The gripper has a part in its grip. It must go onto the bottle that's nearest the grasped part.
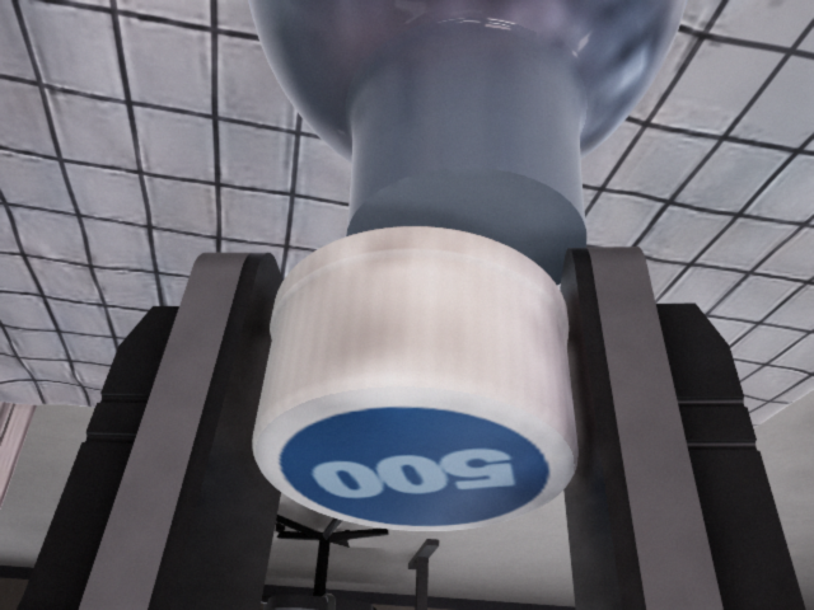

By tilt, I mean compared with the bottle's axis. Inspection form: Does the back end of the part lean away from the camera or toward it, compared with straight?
The back end leans 7° toward the camera.

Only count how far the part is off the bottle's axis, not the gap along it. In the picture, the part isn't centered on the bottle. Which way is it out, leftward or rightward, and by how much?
Leftward, 4.6 mm

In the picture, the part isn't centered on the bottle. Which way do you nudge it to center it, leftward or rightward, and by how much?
Rightward, 4.6 mm

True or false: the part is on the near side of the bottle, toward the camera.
False

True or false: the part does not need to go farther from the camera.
True

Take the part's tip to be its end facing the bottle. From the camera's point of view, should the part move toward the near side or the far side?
Toward the near side.
